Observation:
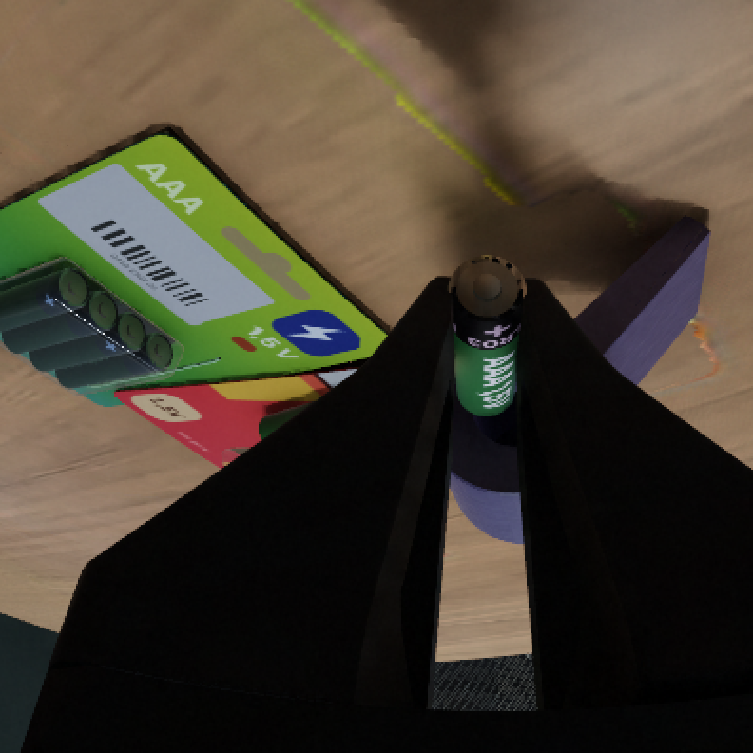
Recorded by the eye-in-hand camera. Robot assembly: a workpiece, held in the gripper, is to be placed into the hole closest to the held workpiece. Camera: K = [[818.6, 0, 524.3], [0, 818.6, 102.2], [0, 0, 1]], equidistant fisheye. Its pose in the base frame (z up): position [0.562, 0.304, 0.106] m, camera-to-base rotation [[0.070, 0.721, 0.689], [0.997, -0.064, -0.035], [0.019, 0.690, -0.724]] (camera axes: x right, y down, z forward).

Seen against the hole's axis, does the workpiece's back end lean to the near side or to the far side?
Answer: near side
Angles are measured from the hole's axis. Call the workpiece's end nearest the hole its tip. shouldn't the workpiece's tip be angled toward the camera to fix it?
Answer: yes
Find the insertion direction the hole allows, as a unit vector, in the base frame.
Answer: [1.00, 0.01, 0.00]
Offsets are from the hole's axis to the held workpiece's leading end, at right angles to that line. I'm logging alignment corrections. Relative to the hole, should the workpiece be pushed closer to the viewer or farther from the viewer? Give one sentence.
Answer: It should be pushed closer to the viewer.
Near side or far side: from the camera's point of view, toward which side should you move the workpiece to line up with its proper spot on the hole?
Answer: Near side
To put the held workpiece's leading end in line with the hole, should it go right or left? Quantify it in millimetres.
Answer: 4.7 mm right
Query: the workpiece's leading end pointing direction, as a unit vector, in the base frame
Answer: [0.98, -0.11, -0.15]
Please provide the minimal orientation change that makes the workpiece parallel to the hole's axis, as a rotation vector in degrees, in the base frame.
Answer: [0, -8, 7]
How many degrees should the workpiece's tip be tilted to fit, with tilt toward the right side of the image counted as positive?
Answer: 5°
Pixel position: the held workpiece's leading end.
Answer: (485, 390)
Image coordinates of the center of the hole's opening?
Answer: (516, 406)
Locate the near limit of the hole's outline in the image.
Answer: (526, 445)
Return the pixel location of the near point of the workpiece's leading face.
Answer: (491, 416)
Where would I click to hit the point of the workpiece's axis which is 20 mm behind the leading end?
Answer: (486, 351)
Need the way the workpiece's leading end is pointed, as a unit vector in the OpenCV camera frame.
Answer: [-0.05, 0.62, 0.79]
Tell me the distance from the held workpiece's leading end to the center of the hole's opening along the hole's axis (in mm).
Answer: 3.8
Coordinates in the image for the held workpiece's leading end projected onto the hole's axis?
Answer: (514, 397)
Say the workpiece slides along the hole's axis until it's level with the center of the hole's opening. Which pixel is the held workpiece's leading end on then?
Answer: (488, 399)
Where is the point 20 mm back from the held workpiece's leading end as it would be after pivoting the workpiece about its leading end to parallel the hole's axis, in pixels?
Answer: (470, 334)
